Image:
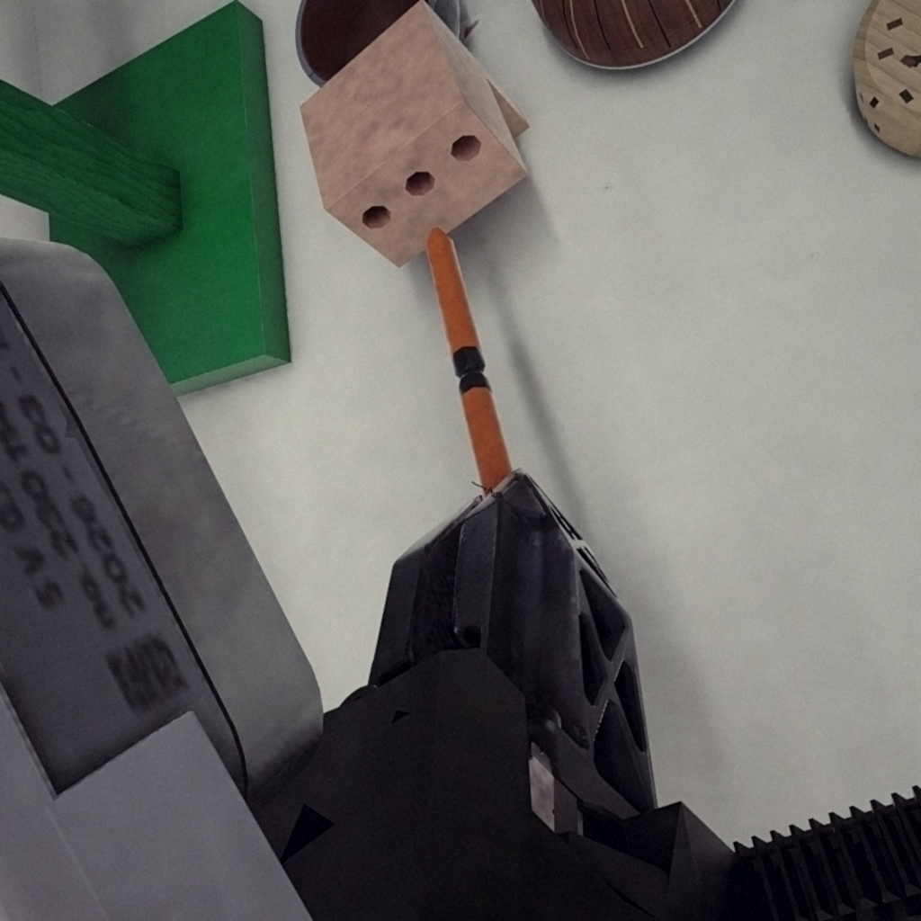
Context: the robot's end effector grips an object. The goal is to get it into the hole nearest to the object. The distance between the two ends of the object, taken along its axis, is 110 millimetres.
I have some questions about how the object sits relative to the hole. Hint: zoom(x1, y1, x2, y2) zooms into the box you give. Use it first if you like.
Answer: zoom(320, 120, 530, 330)
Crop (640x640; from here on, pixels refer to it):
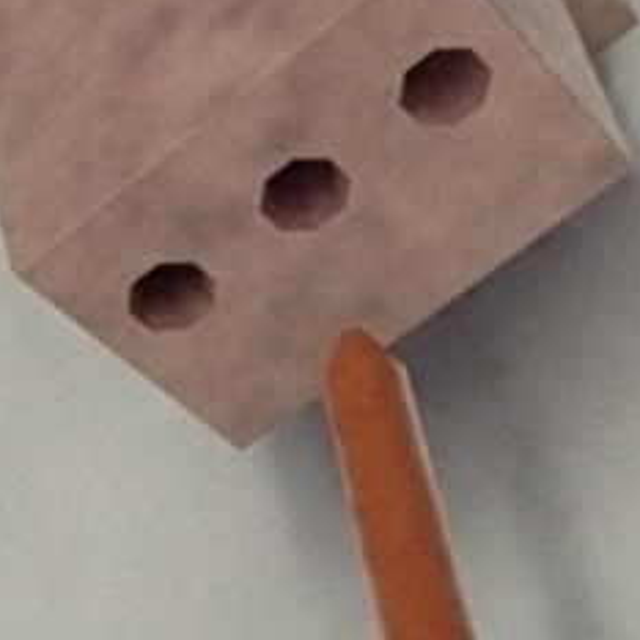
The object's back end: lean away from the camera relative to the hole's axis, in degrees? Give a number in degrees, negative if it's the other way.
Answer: -10
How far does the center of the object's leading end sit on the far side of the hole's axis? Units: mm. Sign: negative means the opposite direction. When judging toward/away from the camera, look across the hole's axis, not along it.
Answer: -0.3
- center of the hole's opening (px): (305, 195)
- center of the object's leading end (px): (354, 339)
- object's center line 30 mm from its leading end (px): (409, 562)
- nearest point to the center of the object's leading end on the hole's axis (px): (354, 342)
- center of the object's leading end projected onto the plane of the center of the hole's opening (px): (304, 192)
